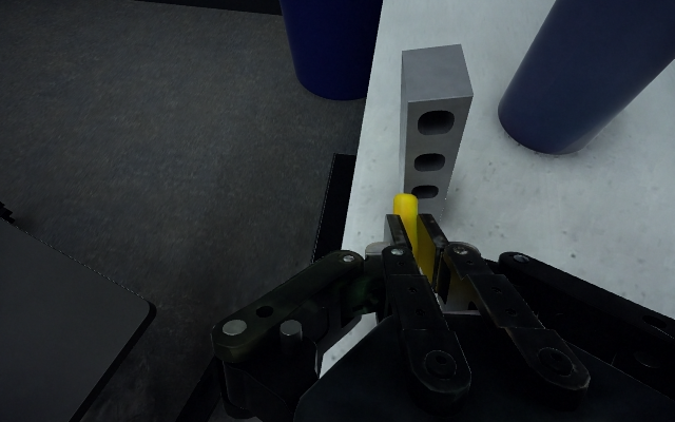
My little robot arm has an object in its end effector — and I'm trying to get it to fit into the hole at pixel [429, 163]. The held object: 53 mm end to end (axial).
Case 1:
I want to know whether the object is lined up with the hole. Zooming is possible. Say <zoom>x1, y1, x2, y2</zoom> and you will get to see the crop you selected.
<zoom>320, 120, 460, 260</zoom>
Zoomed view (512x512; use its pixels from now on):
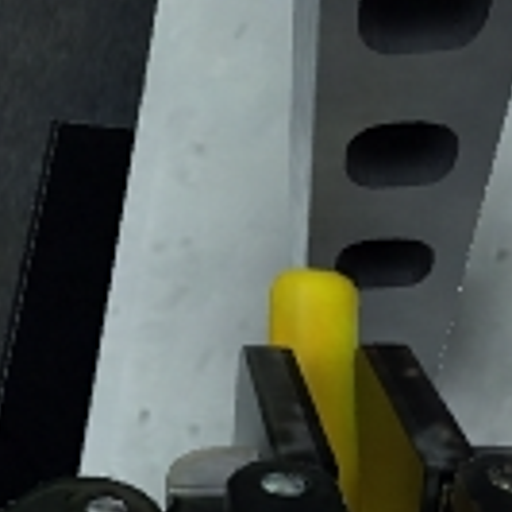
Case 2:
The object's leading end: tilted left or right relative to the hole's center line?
right
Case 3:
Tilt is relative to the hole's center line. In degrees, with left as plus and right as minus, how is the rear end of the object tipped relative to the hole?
+6°
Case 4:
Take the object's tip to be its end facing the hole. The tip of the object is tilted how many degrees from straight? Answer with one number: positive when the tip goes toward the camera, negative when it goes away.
+12°
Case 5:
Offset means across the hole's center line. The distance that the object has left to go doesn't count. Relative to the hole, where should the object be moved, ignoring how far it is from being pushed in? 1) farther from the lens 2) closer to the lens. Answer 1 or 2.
2
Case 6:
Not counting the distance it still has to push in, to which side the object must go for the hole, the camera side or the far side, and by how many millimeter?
To the camera side, 17.4 mm.
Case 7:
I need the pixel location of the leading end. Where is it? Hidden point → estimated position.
[314, 276]
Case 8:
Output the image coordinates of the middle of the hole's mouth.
[400, 157]
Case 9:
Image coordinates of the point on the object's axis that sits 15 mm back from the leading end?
[313, 378]
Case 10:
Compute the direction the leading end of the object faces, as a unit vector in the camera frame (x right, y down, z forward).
[0.06, -0.96, 0.27]
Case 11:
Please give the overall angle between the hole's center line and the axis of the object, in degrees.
13°
